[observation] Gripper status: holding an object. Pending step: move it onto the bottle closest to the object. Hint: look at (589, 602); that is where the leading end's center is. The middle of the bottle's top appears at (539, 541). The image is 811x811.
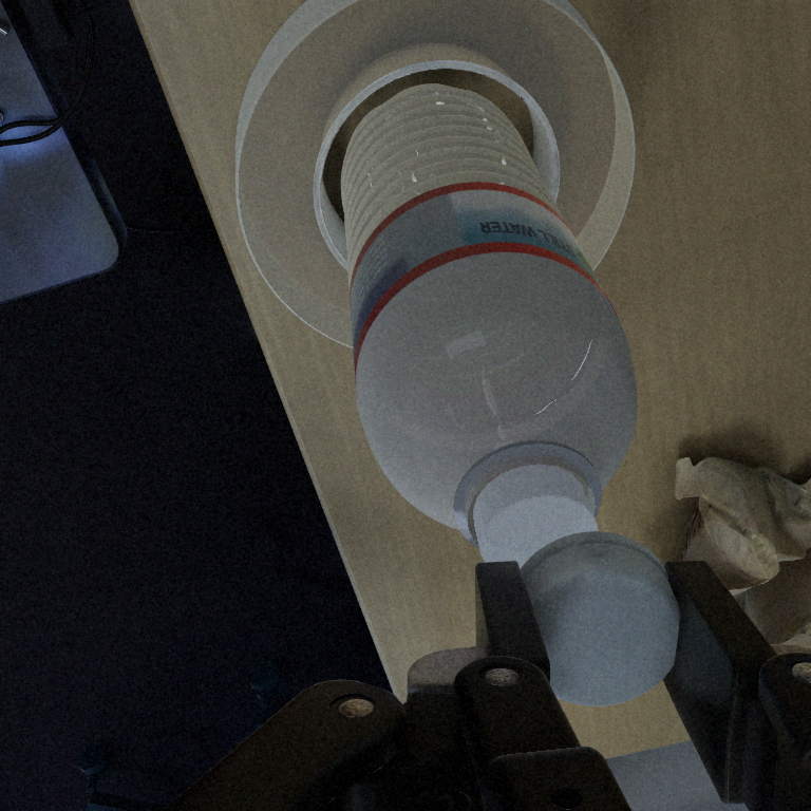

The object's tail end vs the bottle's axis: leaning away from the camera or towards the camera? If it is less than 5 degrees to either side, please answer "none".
towards

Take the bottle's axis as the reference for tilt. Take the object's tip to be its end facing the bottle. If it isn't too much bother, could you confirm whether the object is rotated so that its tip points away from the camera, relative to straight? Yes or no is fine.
Yes

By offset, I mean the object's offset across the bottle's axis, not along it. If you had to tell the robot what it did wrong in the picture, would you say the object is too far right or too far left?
I'd say it's too far right.

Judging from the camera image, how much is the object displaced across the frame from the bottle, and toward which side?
5.4 mm toward the right

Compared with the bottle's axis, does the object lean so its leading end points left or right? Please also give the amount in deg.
right, 1 degree

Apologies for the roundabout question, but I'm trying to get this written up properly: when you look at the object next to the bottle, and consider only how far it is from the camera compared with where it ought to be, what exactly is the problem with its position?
It's too far from the camera

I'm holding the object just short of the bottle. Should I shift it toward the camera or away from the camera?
I should shift it toward the camera.
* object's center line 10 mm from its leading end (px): (600, 636)
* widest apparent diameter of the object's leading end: 164 px
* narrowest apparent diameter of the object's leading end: 138 px
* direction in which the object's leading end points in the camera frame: [0.00, -0.36, 0.93]
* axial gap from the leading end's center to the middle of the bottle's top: 15.9 mm
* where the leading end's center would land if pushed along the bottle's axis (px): (569, 540)
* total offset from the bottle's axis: 5.7 mm
